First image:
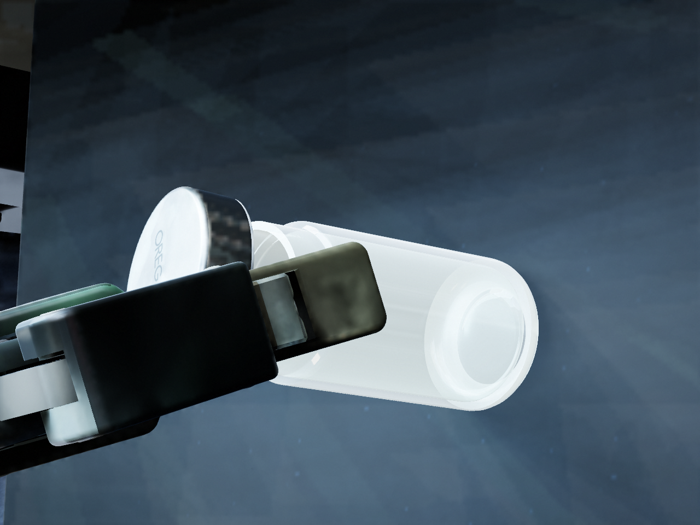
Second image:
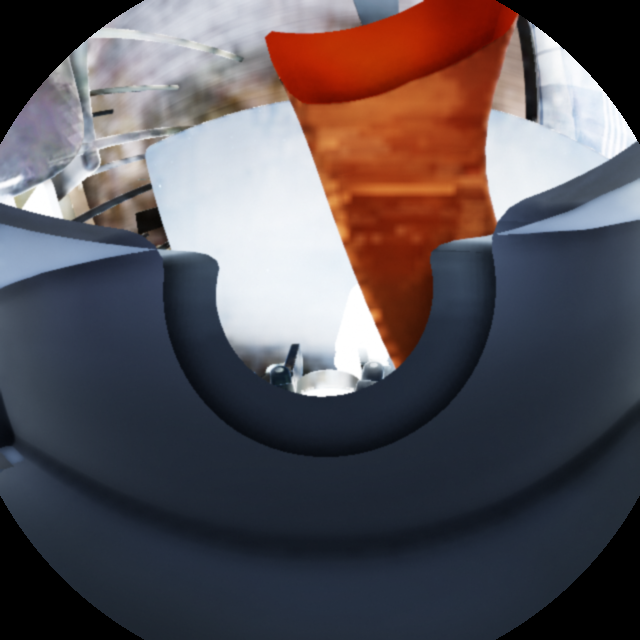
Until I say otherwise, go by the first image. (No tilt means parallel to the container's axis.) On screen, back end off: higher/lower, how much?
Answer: Higher, 3°
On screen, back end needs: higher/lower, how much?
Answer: Lower, 3°
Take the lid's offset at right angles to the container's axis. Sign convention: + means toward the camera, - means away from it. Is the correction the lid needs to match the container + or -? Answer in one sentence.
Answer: The correction is -.
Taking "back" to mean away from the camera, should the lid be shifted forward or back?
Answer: back
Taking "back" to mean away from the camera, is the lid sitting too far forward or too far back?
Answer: too far forward
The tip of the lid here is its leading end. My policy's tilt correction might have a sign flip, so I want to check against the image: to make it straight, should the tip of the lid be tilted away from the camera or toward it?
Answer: The tip should be tilted away from the camera.
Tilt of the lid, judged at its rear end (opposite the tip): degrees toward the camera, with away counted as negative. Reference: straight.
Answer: -15°
